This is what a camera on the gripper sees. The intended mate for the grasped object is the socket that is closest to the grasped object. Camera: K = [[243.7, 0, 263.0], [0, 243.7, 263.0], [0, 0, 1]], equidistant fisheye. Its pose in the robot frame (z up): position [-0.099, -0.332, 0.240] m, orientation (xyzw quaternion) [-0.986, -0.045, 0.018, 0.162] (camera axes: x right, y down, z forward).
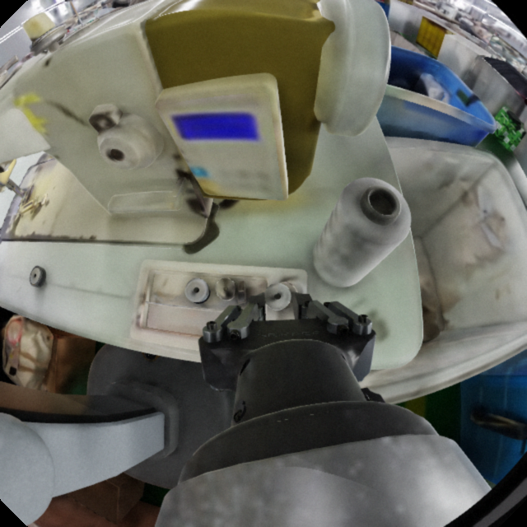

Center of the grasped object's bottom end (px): (277, 297)
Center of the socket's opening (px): (284, 295)
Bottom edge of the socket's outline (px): (284, 308)
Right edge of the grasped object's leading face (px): (289, 297)
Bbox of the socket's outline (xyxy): [270, 281, 298, 308]
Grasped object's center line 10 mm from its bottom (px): (277, 296)

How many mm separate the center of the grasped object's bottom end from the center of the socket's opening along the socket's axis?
Hard to tell when looking along the axis: probably 0 to 10 mm. A side view would help.
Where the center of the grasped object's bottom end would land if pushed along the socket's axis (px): (277, 297)
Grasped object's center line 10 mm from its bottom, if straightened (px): (277, 295)

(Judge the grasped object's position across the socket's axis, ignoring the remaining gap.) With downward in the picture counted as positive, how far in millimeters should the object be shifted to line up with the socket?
-2.5 mm

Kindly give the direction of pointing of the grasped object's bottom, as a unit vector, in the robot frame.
[-0.01, 0.10, -1.00]

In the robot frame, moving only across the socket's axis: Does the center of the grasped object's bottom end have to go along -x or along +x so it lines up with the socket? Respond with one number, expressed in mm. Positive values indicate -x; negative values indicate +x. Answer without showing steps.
-7.1

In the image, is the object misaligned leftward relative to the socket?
Yes

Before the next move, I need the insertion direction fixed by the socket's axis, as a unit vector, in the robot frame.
[0.00, 0.00, -1.00]

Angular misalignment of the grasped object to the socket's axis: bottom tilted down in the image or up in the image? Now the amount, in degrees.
Up, 6 degrees

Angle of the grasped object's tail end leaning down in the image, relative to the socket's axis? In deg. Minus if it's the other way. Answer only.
6
